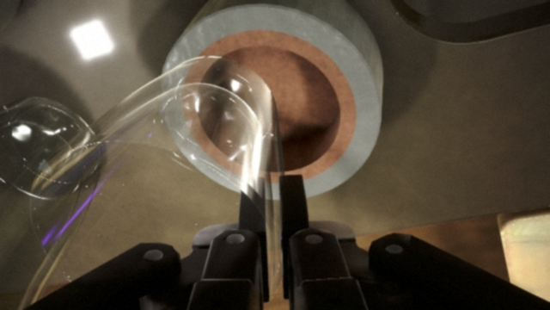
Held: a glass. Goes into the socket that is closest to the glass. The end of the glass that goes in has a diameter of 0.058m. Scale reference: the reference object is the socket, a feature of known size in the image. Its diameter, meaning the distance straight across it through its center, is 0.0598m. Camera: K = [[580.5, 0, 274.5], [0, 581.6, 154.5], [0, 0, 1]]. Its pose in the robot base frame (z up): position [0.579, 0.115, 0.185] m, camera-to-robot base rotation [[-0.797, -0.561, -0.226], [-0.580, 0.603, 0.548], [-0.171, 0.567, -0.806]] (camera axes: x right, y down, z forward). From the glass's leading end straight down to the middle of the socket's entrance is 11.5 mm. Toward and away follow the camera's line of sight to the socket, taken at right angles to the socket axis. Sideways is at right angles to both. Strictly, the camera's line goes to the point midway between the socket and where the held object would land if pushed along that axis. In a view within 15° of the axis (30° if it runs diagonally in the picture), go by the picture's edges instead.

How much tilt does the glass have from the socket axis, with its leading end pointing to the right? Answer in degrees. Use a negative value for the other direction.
-1
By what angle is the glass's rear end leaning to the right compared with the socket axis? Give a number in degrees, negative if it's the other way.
1
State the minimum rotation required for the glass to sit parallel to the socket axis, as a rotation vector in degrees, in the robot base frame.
[2, 1, 0]
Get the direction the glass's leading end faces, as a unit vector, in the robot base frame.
[0.02, -0.03, -1.00]
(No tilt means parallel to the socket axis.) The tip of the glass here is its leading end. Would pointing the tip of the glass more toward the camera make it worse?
Yes
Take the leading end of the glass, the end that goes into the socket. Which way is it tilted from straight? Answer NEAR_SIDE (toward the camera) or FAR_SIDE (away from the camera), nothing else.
NEAR_SIDE
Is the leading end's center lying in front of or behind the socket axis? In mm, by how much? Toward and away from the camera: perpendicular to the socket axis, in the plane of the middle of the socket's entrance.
0.7 mm in front
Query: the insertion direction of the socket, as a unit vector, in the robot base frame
[0.00, 0.00, -1.00]
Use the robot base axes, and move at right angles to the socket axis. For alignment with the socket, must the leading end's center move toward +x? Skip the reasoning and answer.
No
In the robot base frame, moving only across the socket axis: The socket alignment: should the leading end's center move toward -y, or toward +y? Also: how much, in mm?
4.1 mm -y
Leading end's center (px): [219, 108]
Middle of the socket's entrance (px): [267, 113]
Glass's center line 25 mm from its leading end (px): [201, 145]
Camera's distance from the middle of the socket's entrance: 23.9 cm
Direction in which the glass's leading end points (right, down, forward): [0.17, -0.60, 0.78]
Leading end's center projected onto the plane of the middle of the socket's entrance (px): [226, 94]
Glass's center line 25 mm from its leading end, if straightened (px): [201, 143]
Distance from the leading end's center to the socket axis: 18.6 mm
